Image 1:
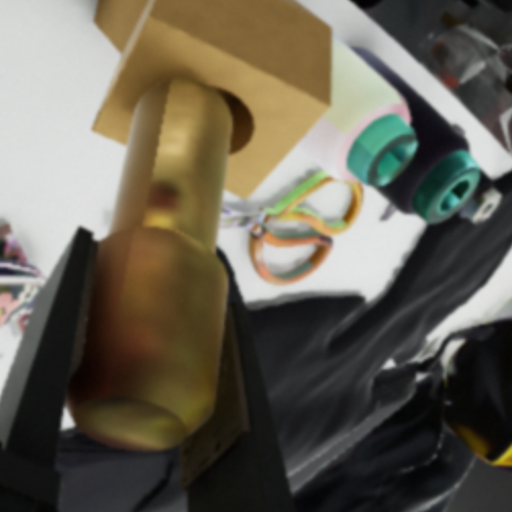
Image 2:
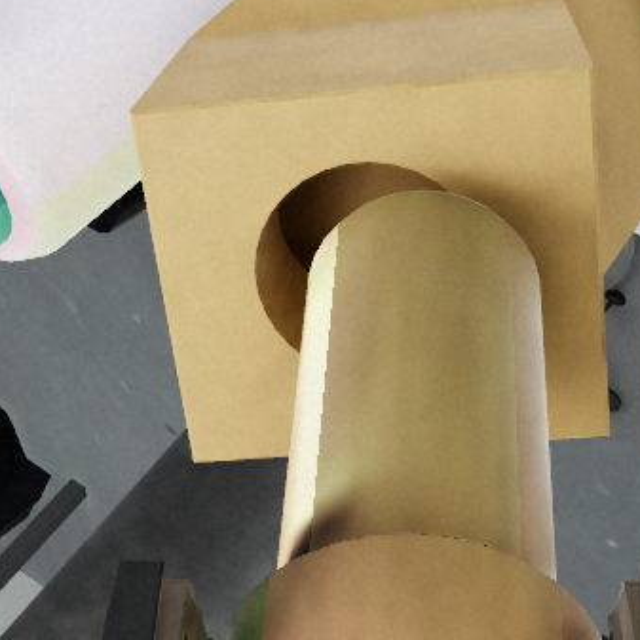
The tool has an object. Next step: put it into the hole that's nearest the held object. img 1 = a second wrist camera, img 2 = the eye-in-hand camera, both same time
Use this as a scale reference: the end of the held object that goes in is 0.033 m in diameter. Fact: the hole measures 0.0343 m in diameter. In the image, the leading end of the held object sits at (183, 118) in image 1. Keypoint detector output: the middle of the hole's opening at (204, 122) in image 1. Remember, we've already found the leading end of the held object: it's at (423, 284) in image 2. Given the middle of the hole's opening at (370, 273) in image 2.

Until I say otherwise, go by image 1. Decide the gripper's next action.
Swing the object's back end 3 deg to the left and 9 deg away from the viewer, pivoting on its leading end. Shift the object 7.3 mm to the right and 2.9 mm away from the viewer. Then slide it straight in.
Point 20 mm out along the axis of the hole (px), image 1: (195, 164)
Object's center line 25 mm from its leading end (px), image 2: (420, 390)
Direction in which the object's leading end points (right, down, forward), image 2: [0.07, -0.53, 0.85]
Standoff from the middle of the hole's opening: 3.3 mm
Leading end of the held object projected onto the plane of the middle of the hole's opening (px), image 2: (423, 275)
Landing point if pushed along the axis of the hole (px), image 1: (185, 111)
